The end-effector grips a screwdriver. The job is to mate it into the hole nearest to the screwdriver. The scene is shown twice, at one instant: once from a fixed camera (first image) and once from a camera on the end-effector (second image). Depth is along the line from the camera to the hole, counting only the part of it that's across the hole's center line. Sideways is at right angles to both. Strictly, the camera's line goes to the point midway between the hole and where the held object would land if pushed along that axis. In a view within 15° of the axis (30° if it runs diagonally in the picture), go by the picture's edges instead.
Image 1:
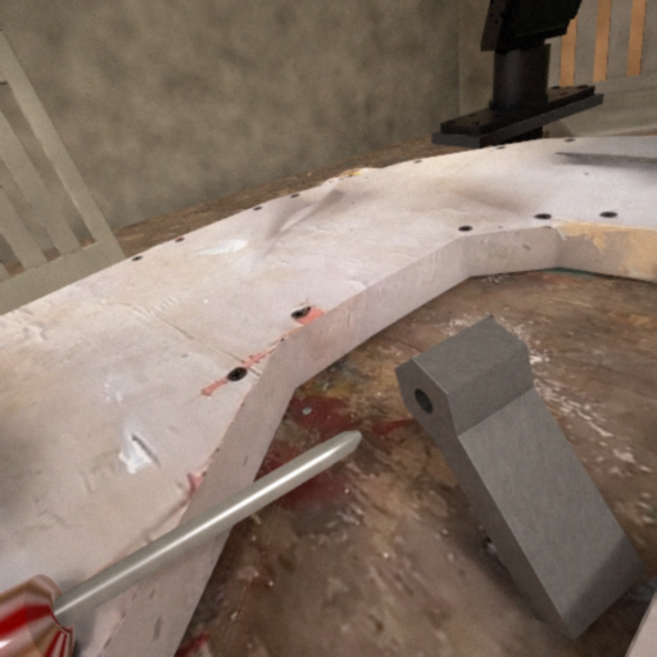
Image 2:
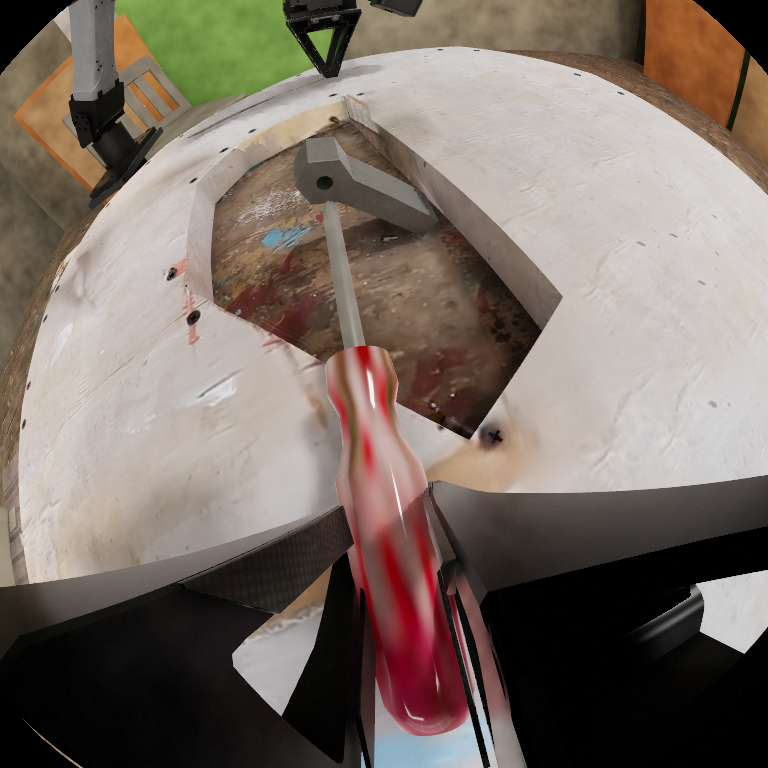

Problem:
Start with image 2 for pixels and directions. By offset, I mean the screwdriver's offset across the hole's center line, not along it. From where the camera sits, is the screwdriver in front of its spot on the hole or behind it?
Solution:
in front
